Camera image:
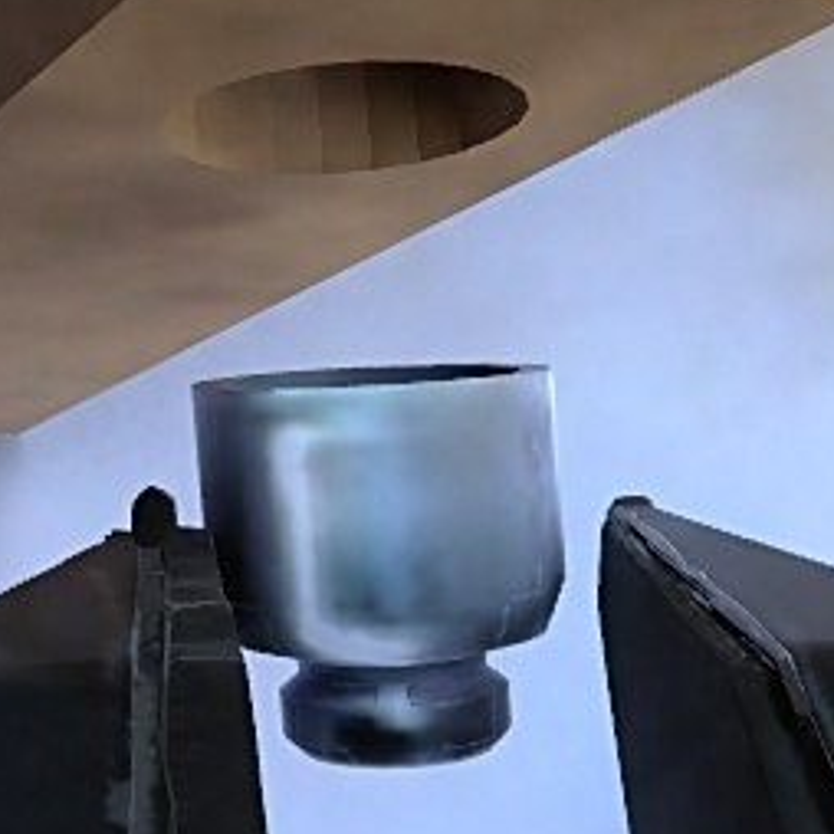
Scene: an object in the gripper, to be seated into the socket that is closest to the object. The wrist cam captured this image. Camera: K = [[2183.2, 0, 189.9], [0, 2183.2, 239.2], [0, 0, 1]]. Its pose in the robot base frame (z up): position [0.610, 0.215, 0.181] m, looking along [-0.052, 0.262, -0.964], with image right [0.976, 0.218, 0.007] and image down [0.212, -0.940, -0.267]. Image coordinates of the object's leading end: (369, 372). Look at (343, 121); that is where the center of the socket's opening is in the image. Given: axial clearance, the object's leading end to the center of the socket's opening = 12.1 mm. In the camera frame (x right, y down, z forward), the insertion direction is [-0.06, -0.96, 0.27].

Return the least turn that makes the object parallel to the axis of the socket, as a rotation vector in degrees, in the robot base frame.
[-14, -4, -1]
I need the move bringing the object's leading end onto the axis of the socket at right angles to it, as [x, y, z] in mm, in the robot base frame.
[-0.5, -0.2, 2.3]
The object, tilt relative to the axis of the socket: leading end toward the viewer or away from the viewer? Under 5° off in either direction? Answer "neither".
toward
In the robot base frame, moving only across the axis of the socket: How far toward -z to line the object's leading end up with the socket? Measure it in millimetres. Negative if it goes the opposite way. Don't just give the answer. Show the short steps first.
Move to the right ≈ -0.3 mm, along [0.96, 0.27, 0.10]
Move away from the viewer ≈ -2.3 mm, along [0.10, 0.03, -0.99]
z: -0.3 × 0.1 + -2.3 × -0.99 = 2.2 mm
Answer: -2.2
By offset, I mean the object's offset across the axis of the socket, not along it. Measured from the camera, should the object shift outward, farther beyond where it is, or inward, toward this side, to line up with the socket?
Inward
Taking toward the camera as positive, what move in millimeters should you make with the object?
2.3 mm
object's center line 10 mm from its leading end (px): (384, 577)
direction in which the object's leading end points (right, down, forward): [-0.07, -1.00, 0.01]
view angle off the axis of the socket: 72°
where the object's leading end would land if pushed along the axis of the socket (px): (351, 135)
